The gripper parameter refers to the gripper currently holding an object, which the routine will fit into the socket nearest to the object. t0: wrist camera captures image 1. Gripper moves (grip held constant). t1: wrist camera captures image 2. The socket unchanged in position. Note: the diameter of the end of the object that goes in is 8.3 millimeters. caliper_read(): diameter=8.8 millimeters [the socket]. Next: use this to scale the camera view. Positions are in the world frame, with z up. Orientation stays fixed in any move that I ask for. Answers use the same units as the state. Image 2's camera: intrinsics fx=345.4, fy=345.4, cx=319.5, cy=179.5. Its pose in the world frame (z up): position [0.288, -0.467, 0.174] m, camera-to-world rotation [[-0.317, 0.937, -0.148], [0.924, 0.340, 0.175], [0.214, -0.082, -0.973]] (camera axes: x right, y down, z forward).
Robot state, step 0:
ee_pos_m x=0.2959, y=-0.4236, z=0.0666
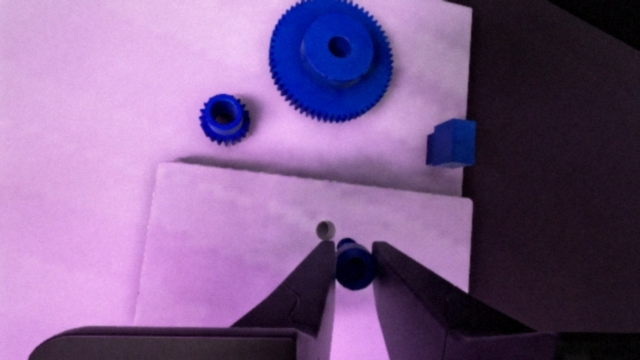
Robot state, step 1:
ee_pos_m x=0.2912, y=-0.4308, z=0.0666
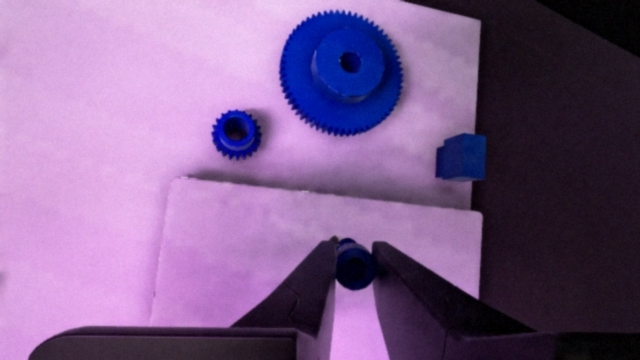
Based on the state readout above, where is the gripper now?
x=0.2912, y=-0.4308, z=0.0666
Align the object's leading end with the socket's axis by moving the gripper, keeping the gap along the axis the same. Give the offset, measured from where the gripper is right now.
x=0.0004, y=0.0039, z=0.0000
